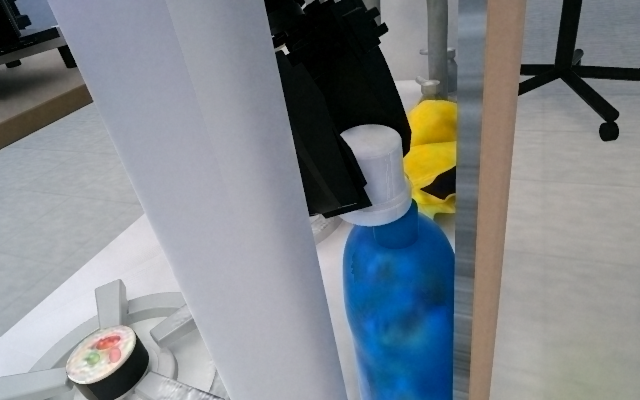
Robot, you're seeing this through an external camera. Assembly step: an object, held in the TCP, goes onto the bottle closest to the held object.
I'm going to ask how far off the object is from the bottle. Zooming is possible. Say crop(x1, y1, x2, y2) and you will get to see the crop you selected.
crop(290, 120, 460, 290)
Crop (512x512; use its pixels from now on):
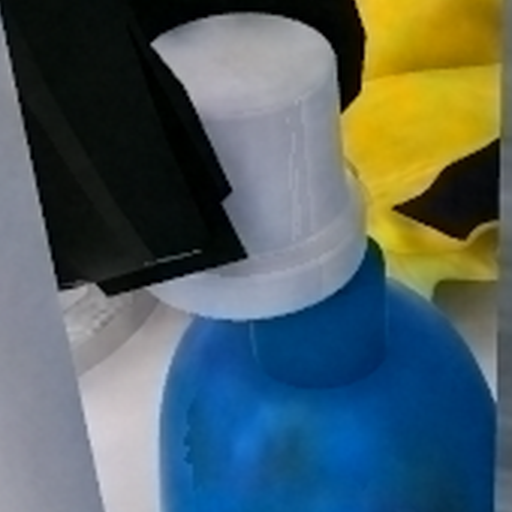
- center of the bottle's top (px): (312, 258)
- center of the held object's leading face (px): (247, 246)
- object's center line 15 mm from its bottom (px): (238, 130)
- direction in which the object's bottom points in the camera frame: [0.14, 0.80, 0.59]
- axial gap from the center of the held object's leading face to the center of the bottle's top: 3.4 mm
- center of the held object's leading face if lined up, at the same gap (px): (310, 233)
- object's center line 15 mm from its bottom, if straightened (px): (233, 126)
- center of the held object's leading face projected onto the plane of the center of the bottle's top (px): (250, 271)
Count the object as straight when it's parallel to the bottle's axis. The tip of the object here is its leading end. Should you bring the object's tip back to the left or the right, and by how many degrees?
The right, 1.7°
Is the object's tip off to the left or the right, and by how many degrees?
The left, 1.7°
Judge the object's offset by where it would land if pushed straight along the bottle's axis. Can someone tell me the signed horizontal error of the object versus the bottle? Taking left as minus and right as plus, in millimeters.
-7.0 mm
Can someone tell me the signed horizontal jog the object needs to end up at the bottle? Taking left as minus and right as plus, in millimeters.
+7.0 mm
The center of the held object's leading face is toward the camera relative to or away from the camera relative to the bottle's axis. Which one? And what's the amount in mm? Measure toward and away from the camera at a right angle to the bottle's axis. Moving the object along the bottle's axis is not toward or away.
toward, 1.2 mm
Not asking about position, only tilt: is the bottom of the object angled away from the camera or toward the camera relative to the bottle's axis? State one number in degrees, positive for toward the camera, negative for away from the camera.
-2.8
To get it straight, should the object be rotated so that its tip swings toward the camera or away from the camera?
Toward the camera
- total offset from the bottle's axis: 7.1 mm
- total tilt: 3.3 degrees
